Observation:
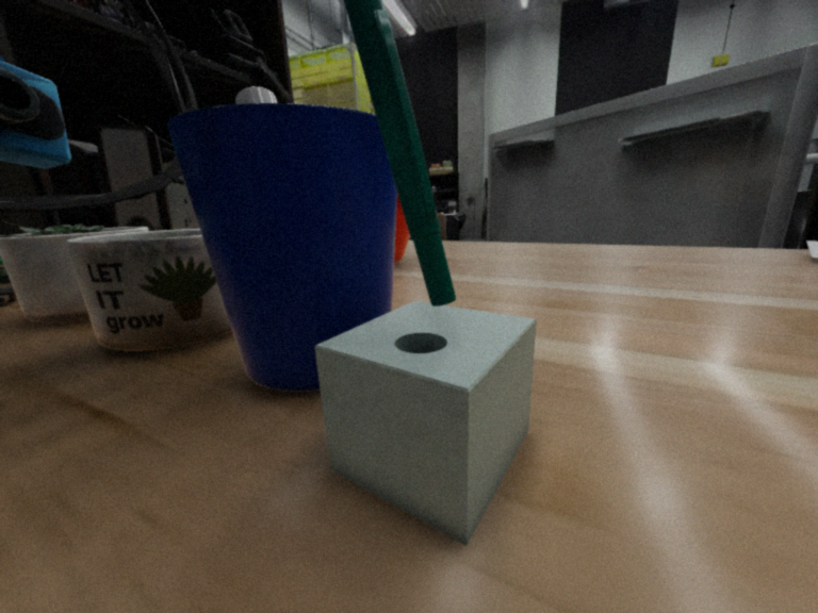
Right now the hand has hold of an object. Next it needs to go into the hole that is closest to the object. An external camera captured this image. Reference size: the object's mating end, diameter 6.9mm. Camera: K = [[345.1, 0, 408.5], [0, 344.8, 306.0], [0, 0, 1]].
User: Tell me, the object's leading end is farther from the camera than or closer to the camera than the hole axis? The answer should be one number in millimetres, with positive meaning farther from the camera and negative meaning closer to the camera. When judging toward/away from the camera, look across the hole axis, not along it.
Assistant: 2.3
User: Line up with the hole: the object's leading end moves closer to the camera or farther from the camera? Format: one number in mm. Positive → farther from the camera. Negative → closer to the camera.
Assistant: -2.3
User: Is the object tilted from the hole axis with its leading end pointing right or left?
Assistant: right
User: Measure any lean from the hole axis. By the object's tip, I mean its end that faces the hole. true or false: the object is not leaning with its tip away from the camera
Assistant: true
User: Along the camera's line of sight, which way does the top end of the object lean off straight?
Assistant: Away from the camera
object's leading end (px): (444, 303)
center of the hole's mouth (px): (420, 342)
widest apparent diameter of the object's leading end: 26 px
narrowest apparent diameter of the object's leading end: 4 px
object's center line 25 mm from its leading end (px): (416, 197)
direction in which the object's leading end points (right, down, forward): [0.26, 0.96, 0.12]
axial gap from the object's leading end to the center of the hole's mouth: 8.7 mm
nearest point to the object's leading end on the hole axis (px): (419, 307)
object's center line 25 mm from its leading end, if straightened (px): (443, 190)
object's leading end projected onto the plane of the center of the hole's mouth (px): (444, 338)
